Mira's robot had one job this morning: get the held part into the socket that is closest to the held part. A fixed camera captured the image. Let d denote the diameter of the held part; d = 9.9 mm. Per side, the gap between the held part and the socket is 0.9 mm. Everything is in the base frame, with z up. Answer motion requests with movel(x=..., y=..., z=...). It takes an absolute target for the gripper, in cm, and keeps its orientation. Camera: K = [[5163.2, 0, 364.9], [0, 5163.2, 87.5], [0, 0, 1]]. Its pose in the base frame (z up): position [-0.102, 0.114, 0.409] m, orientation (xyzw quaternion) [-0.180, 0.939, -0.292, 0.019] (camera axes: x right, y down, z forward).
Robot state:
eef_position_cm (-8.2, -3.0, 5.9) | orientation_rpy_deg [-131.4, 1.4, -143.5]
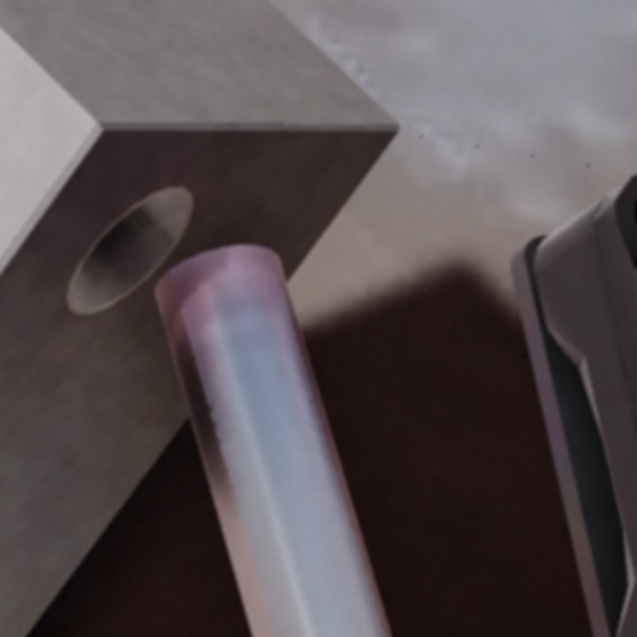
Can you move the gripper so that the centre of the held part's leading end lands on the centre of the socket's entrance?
movel(x=-7.5, y=-2.8, z=6.1)
